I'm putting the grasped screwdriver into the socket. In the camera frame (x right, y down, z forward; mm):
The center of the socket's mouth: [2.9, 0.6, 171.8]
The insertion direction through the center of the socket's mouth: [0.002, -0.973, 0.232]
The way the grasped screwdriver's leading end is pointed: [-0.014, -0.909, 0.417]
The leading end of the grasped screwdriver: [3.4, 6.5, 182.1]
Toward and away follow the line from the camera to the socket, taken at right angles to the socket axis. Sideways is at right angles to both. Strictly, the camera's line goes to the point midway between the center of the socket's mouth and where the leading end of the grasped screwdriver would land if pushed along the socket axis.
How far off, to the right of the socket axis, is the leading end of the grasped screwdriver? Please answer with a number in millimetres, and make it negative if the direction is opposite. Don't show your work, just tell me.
+0.3

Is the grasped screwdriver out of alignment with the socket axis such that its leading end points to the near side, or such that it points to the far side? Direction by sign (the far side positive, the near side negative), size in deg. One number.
+11.2

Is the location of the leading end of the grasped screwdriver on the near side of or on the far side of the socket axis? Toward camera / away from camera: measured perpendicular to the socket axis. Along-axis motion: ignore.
Far side

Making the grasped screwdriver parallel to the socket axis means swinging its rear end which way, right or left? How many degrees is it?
1.1° left
